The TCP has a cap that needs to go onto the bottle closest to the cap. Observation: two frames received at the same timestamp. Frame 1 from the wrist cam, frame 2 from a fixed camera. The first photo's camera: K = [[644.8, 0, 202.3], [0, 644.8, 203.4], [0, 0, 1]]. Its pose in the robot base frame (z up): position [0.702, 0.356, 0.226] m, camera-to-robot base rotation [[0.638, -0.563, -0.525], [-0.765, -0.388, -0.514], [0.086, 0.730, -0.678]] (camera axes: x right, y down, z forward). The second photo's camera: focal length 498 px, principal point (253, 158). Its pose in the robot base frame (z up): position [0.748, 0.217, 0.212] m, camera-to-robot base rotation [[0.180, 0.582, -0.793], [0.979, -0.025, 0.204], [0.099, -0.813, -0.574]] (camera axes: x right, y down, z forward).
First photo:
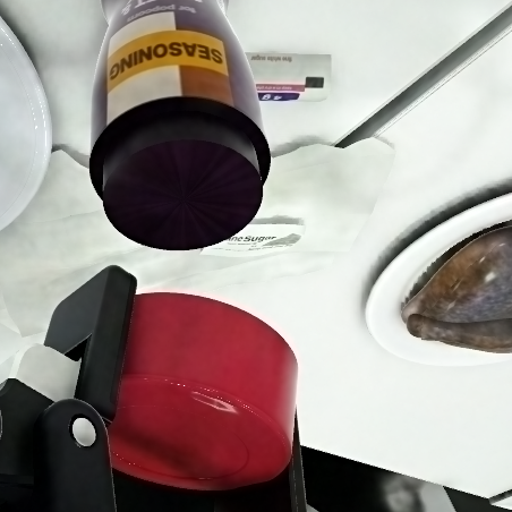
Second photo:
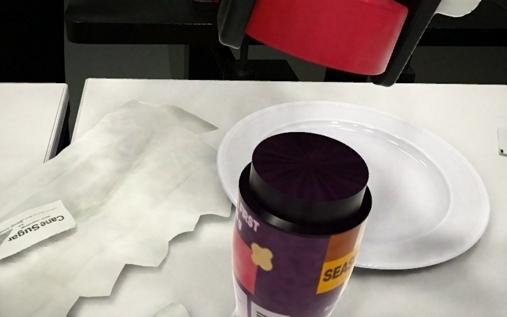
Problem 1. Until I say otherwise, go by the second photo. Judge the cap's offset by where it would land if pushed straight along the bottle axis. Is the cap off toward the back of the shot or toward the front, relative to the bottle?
Toward the back
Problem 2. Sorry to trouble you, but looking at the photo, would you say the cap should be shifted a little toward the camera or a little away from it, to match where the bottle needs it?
toward
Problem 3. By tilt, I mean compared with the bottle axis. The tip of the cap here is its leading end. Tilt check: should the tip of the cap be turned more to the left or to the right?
right
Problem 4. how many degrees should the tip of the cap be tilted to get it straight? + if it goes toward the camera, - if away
-12°
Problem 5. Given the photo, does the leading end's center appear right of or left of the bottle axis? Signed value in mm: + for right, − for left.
-7.3
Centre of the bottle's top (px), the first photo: (183, 200)
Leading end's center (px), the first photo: (189, 358)
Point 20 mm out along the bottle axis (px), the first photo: (189, 260)
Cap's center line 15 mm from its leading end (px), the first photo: (176, 419)
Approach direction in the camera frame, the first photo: [-0.09, -0.73, 0.68]
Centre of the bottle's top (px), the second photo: (310, 163)
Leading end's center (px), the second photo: (310, 45)
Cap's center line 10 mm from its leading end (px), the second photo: (321, 15)
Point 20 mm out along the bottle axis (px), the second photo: (320, 115)
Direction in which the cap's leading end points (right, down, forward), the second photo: [-0.28, 0.87, 0.41]
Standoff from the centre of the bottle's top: 41.2 mm
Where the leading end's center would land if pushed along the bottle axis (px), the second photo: (292, 150)
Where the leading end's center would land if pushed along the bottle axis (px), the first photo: (178, 223)
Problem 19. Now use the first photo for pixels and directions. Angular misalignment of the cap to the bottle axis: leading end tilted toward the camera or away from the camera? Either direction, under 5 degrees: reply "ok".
ok
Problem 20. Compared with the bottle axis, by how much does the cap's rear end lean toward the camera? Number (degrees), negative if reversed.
3
